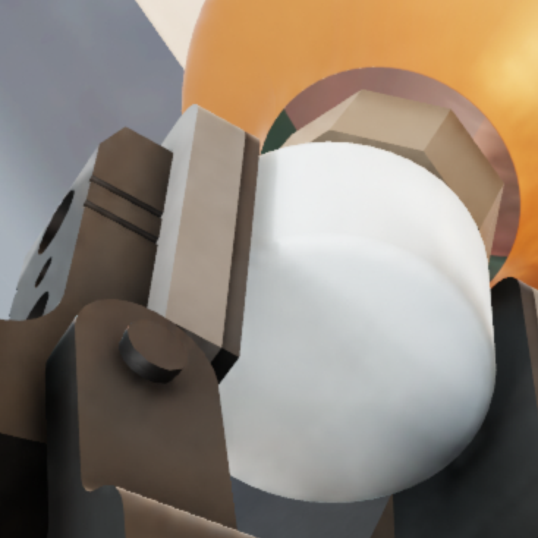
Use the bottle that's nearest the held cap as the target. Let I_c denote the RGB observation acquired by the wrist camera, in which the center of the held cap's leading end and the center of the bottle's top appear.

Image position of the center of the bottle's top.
(358, 246)
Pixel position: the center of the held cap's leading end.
(331, 270)
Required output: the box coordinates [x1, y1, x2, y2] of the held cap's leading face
[177, 136, 488, 393]
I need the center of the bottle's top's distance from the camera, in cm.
20.0 cm
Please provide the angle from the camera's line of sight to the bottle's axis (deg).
26
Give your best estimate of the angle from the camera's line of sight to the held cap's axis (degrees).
35
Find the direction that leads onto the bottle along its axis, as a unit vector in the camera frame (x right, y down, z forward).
[0.32, -0.33, 0.89]
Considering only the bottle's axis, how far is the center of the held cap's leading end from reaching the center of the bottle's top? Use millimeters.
6.7 mm
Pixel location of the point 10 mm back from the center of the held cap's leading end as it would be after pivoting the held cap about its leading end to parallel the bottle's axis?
(302, 311)
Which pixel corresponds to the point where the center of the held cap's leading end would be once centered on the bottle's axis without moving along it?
(341, 272)
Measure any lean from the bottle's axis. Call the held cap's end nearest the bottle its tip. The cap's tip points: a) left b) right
a
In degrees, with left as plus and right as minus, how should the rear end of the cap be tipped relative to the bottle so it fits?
+14°
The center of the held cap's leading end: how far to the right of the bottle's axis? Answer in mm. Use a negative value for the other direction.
-1.0
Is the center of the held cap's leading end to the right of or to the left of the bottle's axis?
left
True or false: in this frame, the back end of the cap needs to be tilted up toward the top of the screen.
True
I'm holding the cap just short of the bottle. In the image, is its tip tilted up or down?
Up
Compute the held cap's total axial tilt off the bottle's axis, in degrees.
18
